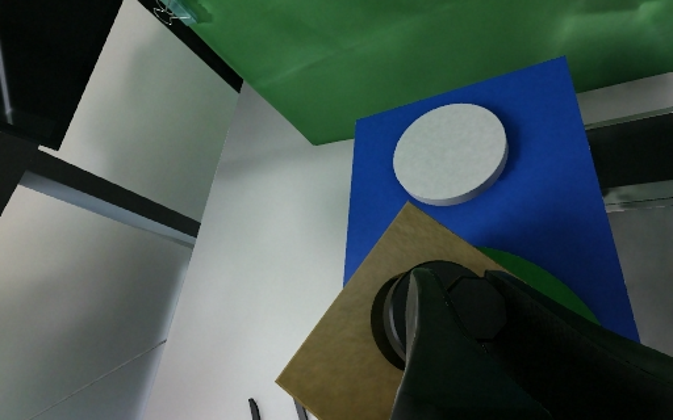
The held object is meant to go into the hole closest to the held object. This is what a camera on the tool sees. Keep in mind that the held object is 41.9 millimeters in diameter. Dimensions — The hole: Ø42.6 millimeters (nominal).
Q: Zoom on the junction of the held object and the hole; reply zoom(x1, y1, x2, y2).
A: zoom(280, 170, 530, 420)
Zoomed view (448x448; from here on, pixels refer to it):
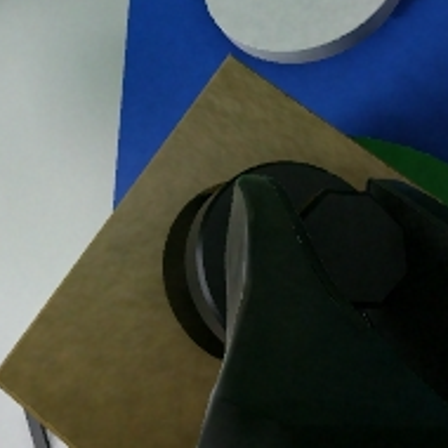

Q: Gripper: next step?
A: Shift the held object 4.2 mm towards the camera. Then push it straight in.
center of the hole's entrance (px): (252, 270)
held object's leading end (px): (274, 265)
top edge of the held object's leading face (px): (255, 175)
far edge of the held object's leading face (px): (361, 254)
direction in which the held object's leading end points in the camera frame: [-0.04, 0.37, 0.93]
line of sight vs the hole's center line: 16.7 degrees
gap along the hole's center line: 4.2 mm
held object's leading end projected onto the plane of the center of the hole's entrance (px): (269, 266)
